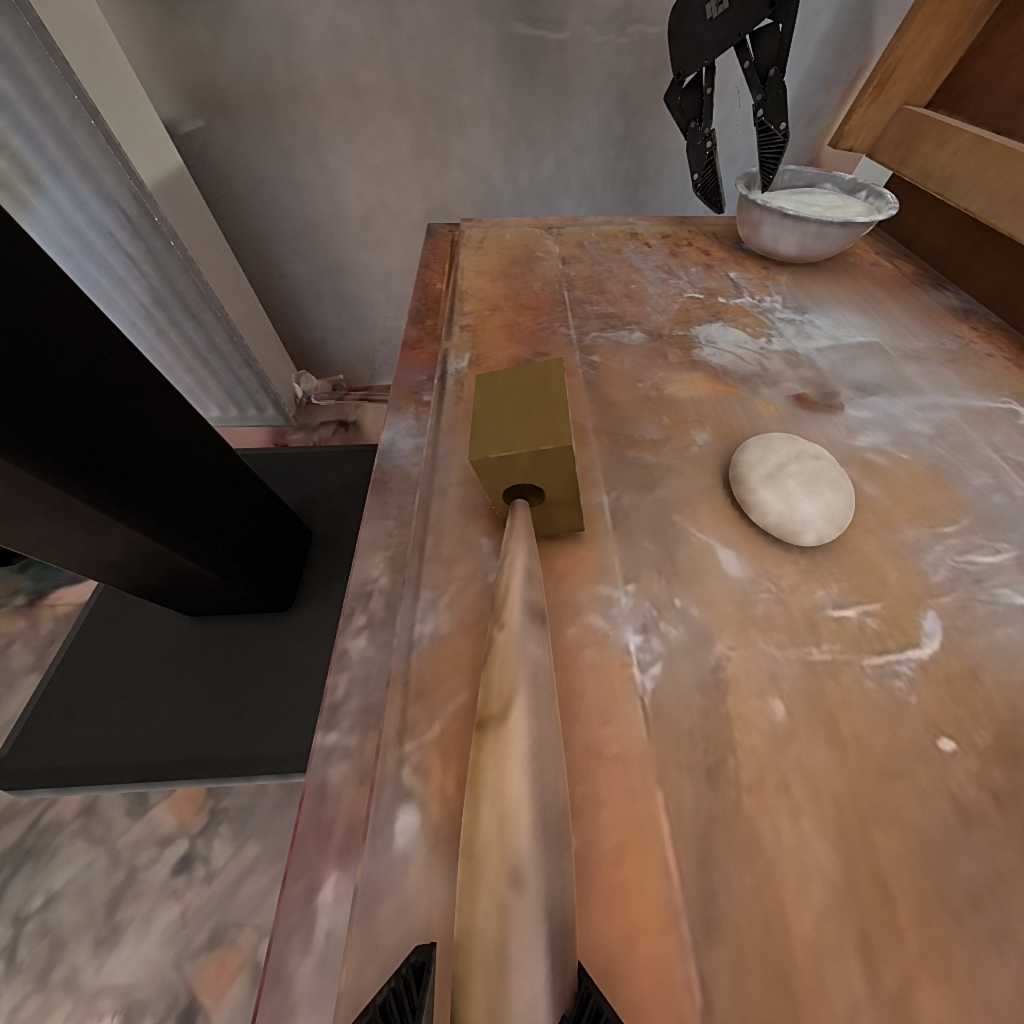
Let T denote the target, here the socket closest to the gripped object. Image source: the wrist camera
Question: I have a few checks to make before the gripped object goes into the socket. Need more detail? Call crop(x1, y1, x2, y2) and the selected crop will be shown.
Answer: crop(400, 430, 620, 650)
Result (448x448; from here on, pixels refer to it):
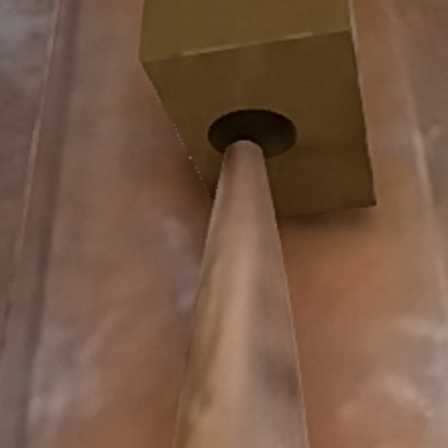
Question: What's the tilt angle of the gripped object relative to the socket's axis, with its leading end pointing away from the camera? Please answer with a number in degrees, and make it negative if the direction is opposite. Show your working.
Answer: If it were straight, the gripped object would be seen about 56° from end-on
It's seen about 56° from end-on
Its rear end leans 56 - 56 = 0°
Answer: 0
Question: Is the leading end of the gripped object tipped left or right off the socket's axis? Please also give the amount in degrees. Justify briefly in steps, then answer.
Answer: Leading end at (243, 144)
50 mm back along its center line: (241, 356)
If it were straight, that would be at (244, 357)
The difference has a component of 3.2 px left
At about 5.12 px/mm, that's 3.2 / 5.12 = 0.6 mm
Its rear end leans asin(0.6 / 50) = 1° that way, so its leading end points right
Answer: right, 1°
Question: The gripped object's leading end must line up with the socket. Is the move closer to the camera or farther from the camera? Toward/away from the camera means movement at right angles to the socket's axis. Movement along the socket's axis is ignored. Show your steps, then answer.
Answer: Leading end at (243, 144), socket at (252, 135)
Gap along the axis ≈ 1.1 mm
Pushed straight in, it lands at (243, 141)
Its miss has a component of 5.0 px farther from the camera
Scale that way ≈ 2.45 px/mm
Offset = 5.0 / 2.45 = 2.0 mm
Answer: closer
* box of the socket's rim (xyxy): [207, 109, 297, 160]
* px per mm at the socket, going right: 4.3
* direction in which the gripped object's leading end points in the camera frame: [0.02, -0.84, 0.54]
